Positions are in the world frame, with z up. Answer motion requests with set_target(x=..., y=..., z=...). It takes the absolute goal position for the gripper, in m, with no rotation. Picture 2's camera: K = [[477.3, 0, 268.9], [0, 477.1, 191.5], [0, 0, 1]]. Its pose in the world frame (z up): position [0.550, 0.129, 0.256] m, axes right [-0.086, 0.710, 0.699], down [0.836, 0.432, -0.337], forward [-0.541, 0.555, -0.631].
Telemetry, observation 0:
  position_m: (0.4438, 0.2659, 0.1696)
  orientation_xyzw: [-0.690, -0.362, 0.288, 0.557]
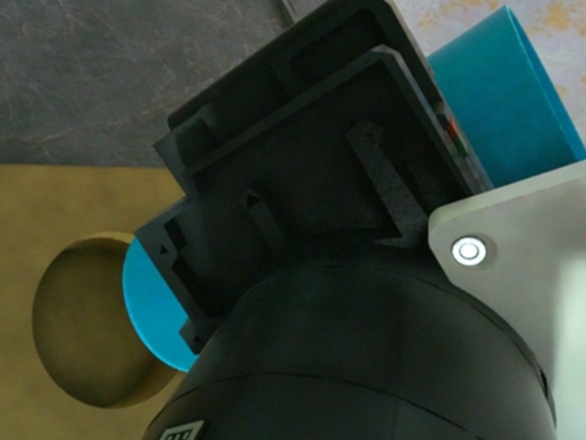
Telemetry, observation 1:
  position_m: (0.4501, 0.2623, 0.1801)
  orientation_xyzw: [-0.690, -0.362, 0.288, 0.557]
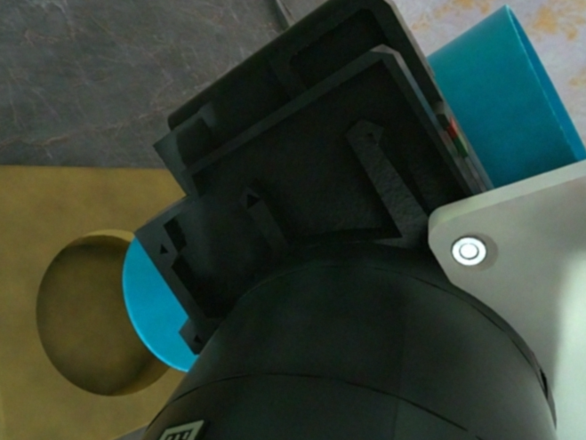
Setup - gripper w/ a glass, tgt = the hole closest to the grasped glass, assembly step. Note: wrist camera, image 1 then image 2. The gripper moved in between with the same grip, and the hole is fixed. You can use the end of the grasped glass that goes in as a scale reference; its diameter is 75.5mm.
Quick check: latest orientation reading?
[-0.690, -0.362, 0.288, 0.557]
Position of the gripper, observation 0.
(0.4438, 0.2659, 0.1696)
